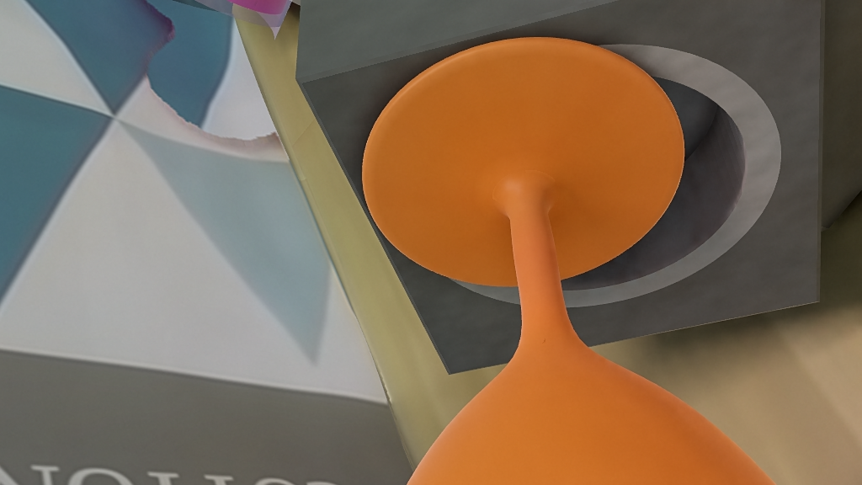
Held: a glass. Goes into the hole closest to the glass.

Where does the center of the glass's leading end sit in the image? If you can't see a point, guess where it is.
(522, 172)

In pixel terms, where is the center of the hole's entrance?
(589, 194)

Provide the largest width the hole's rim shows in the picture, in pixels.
318

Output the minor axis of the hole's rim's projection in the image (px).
211

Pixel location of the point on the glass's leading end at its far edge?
(543, 277)

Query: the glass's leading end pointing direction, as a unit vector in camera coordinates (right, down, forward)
[-0.04, -0.70, 0.71]

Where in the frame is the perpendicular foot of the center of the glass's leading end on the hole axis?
(591, 204)

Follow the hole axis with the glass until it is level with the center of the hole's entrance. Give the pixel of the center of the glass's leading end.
(520, 162)

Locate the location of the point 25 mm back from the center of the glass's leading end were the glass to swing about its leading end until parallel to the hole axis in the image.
(533, 252)

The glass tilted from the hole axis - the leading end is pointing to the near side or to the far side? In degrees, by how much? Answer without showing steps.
5 deg to the far side

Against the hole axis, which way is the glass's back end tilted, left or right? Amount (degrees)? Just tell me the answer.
1 deg right

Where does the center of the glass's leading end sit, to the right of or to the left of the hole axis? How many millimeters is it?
15.0 mm left

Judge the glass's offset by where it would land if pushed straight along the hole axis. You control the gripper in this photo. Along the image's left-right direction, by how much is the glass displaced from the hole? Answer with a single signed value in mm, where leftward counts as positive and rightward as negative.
+15.0 mm

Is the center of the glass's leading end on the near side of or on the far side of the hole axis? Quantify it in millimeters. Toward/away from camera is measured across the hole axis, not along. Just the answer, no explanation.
15.8 mm to the near side
